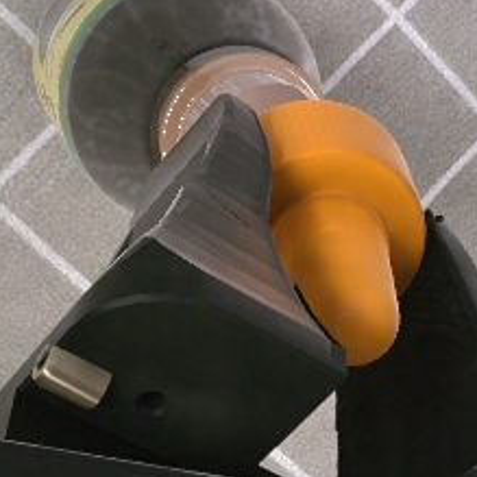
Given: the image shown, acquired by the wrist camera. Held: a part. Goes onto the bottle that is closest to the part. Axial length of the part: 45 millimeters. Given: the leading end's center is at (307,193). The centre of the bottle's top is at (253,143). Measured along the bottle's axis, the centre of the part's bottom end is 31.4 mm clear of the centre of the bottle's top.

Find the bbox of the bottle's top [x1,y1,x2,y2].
[181, 71, 323, 214]
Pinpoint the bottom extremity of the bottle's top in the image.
(254,215)
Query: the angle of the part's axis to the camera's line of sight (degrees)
26.0°
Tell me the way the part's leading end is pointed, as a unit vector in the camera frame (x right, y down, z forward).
[-0.21, -0.38, 0.90]
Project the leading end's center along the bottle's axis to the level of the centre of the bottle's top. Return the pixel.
(259,156)
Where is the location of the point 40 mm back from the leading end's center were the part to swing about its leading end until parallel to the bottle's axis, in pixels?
(393,257)
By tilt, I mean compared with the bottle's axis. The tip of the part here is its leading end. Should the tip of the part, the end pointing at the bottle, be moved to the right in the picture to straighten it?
No
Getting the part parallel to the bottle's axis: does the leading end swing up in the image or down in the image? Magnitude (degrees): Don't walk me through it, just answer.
down, 12.1°
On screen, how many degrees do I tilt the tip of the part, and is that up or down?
12.1°, down
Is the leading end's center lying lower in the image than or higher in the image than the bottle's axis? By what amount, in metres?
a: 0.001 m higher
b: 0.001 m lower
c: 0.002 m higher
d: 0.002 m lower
d
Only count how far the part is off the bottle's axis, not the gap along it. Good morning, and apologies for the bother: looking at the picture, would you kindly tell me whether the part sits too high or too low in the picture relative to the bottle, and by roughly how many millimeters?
Too low, by 2 mm
